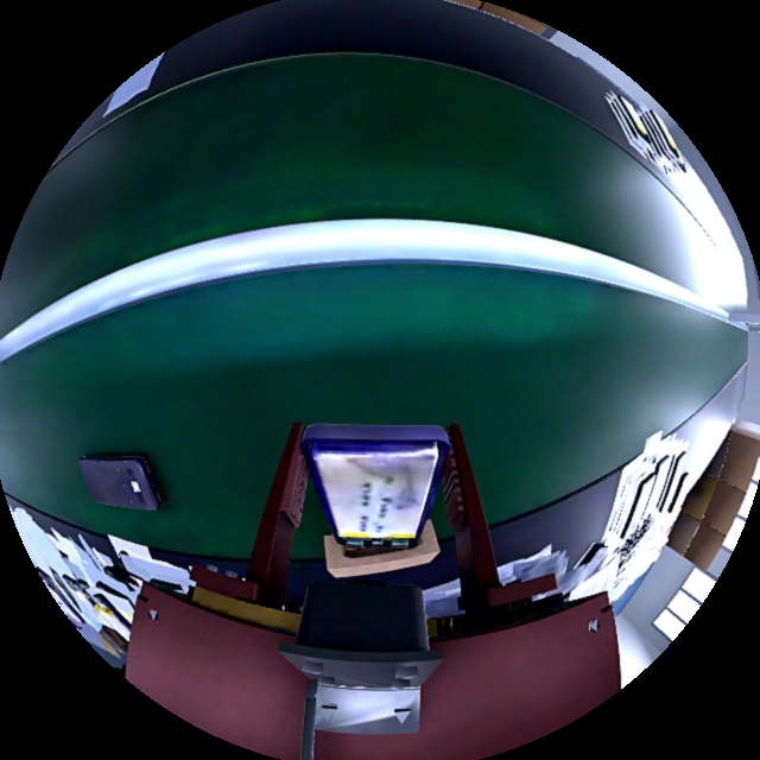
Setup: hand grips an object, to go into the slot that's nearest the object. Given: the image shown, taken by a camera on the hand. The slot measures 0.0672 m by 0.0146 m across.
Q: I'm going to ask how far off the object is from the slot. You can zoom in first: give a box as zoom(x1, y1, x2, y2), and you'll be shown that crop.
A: zoom(260, 420, 440, 600)
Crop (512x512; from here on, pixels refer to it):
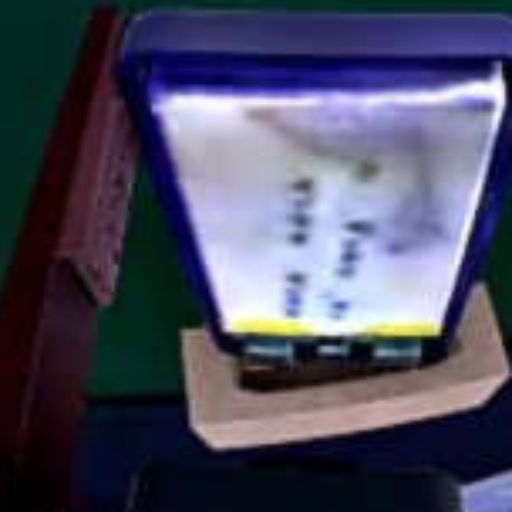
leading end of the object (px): (332, 350)
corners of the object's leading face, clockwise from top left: (233, 328), (432, 332), (434, 367), (230, 363)
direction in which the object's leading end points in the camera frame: [0.00, 0.80, 0.60]
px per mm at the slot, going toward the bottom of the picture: 3.2
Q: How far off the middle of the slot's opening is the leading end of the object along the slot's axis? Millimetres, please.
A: Hard to tell from nearly end-on: roughly 0 to 22 mm. A look from the side would settle it.
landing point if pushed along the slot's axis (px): (332, 350)
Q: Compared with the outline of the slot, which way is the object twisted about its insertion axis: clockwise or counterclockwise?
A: It's twisted clockwise.
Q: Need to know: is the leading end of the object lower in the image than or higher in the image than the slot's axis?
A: higher
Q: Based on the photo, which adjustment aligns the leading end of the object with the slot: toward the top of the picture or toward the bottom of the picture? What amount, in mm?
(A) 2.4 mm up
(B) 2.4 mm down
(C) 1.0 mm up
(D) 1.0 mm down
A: B
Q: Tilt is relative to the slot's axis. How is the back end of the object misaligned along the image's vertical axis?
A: Tilted up
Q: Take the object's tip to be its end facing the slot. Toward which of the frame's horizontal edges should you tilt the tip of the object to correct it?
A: Toward the top edge
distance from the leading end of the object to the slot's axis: 4.8 mm
